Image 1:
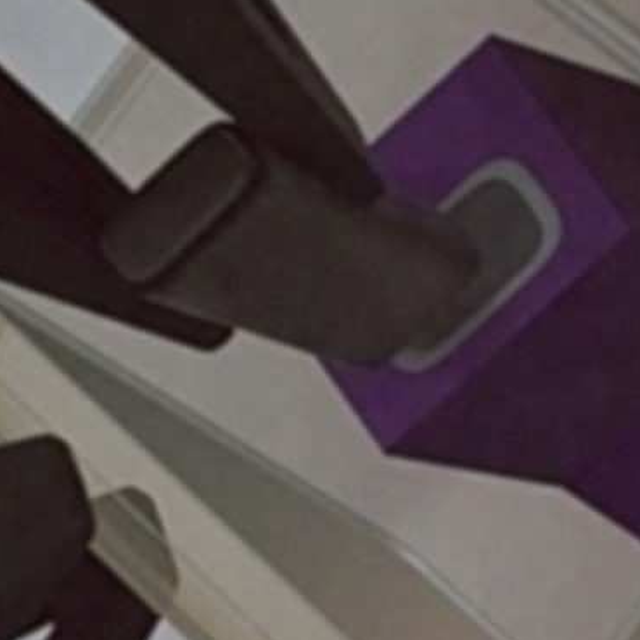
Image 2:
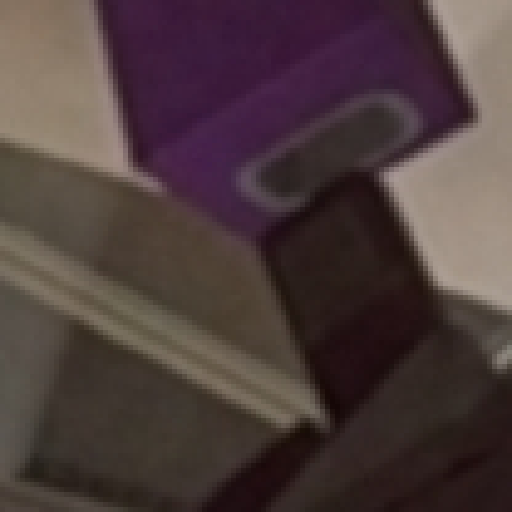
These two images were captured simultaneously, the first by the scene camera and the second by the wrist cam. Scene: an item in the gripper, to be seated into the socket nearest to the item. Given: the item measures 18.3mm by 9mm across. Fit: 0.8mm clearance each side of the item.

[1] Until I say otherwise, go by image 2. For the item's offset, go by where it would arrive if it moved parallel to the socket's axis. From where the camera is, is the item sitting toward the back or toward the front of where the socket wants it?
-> back
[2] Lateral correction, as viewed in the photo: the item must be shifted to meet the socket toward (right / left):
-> Right
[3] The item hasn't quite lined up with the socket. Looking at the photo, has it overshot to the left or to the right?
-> It has overshot to the left.
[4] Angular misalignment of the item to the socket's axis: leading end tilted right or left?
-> Left
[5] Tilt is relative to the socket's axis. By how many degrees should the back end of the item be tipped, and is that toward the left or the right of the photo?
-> 5.2°, toward the left.
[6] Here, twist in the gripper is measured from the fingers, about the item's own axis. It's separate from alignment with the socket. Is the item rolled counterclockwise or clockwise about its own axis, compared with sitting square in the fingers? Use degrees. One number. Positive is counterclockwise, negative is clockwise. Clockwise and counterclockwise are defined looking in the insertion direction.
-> +0.3
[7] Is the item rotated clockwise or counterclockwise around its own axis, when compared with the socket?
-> Counterclockwise
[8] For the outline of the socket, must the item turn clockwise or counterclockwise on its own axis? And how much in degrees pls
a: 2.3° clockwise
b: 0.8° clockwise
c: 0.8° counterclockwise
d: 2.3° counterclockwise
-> a
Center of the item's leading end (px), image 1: (409, 294)
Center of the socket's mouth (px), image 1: (458, 265)
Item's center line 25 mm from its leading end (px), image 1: (315, 258)
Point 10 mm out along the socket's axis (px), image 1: (414, 254)
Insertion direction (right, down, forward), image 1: [0.42, 0.12, 0.90]
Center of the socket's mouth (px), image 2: (329, 153)
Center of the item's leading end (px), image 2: (317, 209)
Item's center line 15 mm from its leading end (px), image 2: (360, 305)
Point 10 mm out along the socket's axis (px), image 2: (351, 216)
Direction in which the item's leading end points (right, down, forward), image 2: [-0.35, -0.84, 0.41]
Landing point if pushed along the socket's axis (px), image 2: (305, 173)
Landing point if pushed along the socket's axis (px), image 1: (434, 300)
